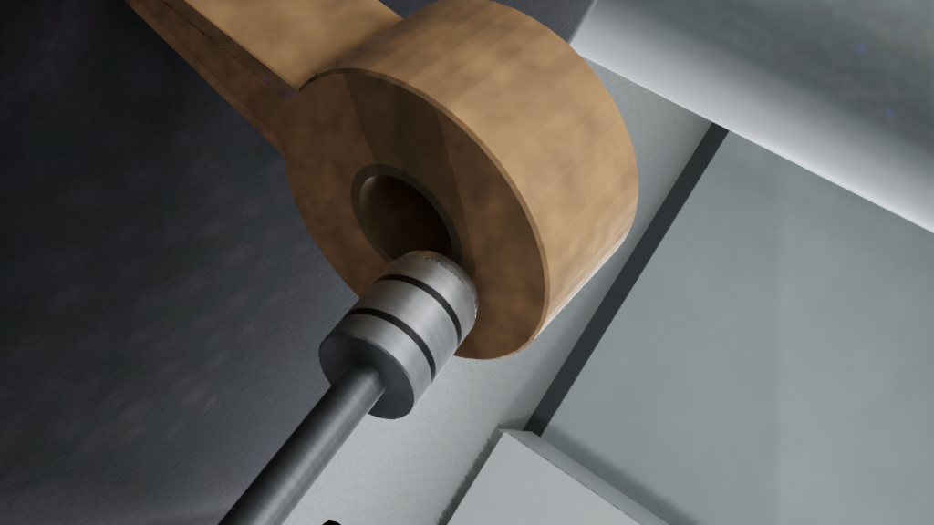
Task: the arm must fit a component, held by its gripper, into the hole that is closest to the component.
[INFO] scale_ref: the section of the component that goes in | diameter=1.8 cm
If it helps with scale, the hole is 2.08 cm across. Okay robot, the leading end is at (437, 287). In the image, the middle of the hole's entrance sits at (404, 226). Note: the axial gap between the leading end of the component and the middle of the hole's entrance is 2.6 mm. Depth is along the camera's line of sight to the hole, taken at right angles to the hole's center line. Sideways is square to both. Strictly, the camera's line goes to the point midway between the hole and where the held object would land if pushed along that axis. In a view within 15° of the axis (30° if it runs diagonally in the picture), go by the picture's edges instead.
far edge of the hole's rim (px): (382, 248)
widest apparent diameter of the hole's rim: 119 px
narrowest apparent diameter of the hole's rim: 66 px
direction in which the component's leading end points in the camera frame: [0.45, -0.58, 0.68]
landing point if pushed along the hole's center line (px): (447, 278)
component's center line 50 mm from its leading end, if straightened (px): (224, 485)
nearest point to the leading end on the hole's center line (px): (395, 234)
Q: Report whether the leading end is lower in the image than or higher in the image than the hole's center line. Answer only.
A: lower
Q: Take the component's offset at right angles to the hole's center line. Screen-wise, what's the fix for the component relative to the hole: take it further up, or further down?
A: Take it further up on the screen.
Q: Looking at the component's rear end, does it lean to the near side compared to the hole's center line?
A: yes
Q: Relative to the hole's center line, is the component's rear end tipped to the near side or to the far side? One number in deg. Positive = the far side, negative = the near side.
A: -8
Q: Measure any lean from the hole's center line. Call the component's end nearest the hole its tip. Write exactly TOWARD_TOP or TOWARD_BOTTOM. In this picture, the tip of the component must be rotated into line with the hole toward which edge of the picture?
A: TOWARD_BOTTOM
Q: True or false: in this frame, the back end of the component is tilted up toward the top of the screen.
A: False
